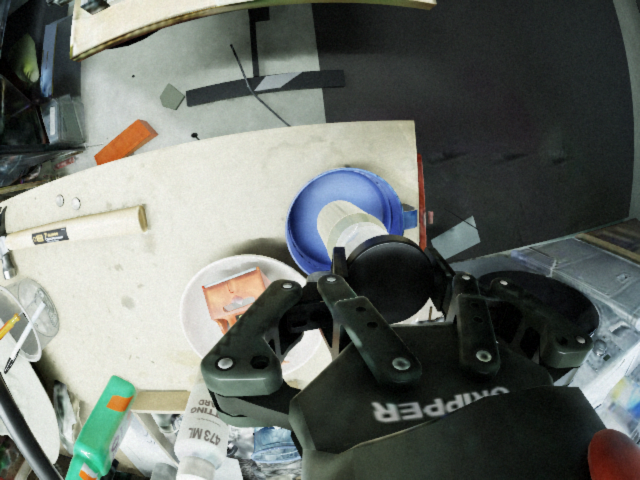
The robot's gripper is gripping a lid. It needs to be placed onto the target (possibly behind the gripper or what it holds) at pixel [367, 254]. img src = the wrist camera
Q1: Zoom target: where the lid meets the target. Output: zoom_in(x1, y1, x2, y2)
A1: zoom_in(320, 190, 460, 330)
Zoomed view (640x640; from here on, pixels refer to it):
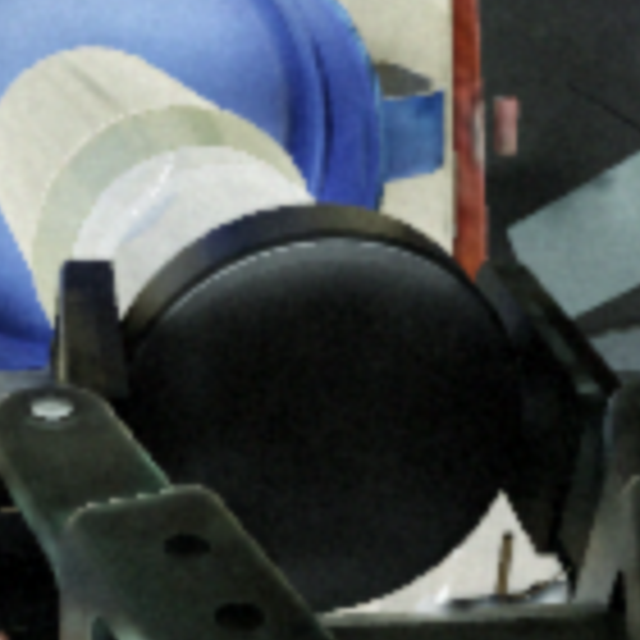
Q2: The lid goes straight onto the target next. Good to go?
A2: No. Swing the lid's back end 9° to the right, pivoting on its leading end. Then slide it straight on.
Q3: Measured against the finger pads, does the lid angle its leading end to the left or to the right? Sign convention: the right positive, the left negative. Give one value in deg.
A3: 0
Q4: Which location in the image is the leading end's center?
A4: [303, 397]
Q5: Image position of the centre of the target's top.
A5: [218, 296]
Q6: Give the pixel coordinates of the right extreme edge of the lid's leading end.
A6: [495, 396]
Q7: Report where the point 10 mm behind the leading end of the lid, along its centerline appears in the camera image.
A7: [318, 434]
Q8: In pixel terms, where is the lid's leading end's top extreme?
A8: [320, 201]
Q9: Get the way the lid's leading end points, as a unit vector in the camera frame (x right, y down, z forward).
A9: [0.04, -0.31, 0.95]
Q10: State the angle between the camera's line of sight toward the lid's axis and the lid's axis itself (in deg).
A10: 27
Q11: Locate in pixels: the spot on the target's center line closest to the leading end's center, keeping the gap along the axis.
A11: [303, 394]
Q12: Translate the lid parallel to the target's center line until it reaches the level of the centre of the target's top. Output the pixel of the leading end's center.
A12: [218, 299]
